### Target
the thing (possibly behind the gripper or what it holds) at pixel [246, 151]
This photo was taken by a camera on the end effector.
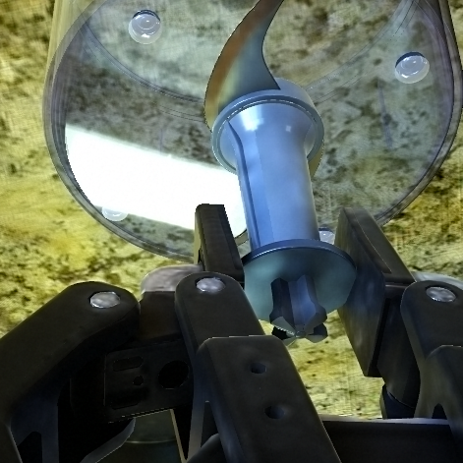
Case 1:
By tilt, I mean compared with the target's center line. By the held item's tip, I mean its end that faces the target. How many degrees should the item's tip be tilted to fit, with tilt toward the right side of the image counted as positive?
2.8°
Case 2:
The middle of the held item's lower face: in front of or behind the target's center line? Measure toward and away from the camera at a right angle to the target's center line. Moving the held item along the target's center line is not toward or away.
In front
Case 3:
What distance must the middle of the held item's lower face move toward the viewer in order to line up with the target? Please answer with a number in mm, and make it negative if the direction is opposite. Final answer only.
-14.8
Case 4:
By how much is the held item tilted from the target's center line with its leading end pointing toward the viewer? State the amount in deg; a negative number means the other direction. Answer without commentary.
-0.4
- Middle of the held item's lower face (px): (263, 116)
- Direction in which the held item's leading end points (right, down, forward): [0.00, -0.75, 0.66]
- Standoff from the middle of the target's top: 3.0 mm
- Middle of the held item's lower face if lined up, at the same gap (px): (246, 158)
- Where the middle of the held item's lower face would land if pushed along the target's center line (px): (262, 109)
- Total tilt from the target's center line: 2.9 degrees
